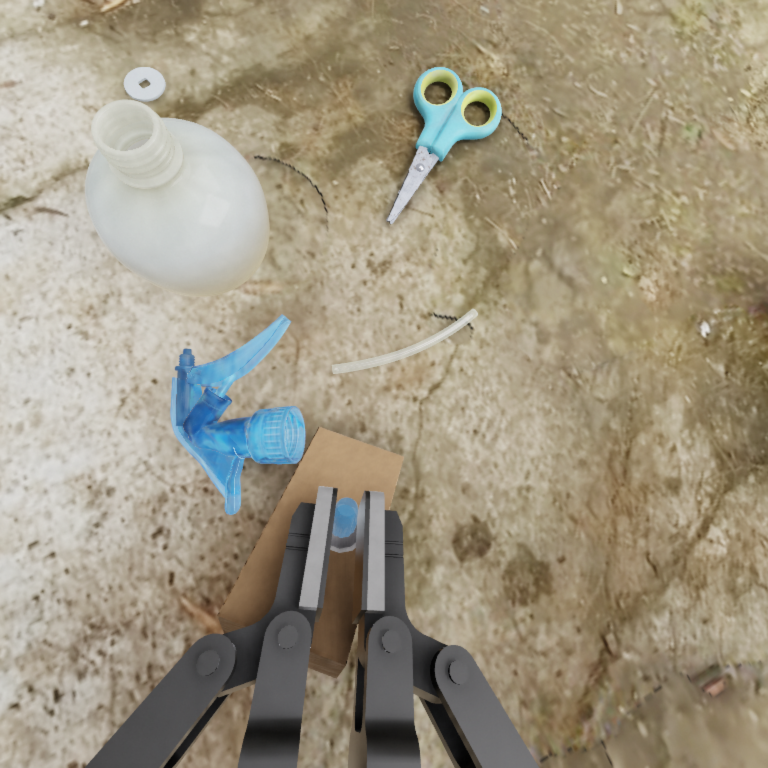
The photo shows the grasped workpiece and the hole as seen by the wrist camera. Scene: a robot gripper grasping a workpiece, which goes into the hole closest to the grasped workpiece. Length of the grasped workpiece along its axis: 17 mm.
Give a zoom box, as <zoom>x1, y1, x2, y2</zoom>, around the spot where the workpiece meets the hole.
<zoom>280, 470, 380, 570</zoom>
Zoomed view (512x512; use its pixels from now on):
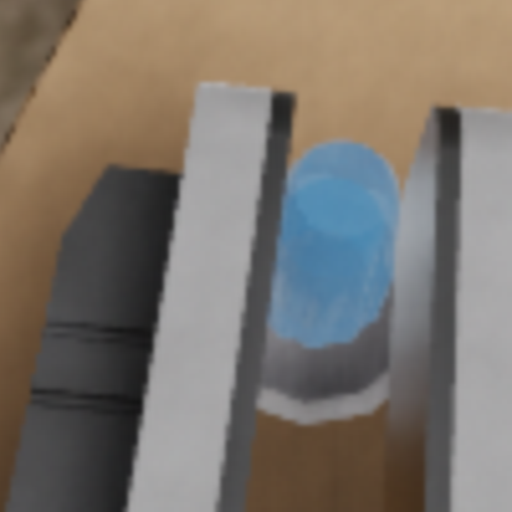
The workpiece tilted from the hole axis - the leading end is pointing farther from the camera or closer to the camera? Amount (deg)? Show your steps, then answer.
If it were straight, the workpiece would be seen about 25° from end-on
It's seen about 22° from end-on
Its rear end leans 25 - 22 = 3° closer to the camera, so its leading end points farther from the camera
Answer: 3° farther
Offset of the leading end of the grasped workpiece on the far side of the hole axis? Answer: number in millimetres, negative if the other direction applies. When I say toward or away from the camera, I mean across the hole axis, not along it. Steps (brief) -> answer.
Leading end at (318,278), hole at (314,293)
Gap along the axis ≈ 3.3 mm
Pushed straight in, it lands at (313,296)
Its miss has a component of 3.3 px closer to the camera
Scale that way ≈ 12.12 px/mm
Offset = 3.3 / 12.12 = 0.3 mm
Answer: -0.3
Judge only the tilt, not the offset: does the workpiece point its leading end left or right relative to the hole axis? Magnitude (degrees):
0°
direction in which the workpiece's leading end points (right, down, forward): [-0.19, 0.66, 0.73]
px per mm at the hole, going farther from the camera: 12.1
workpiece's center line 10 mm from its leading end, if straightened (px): (335,219)
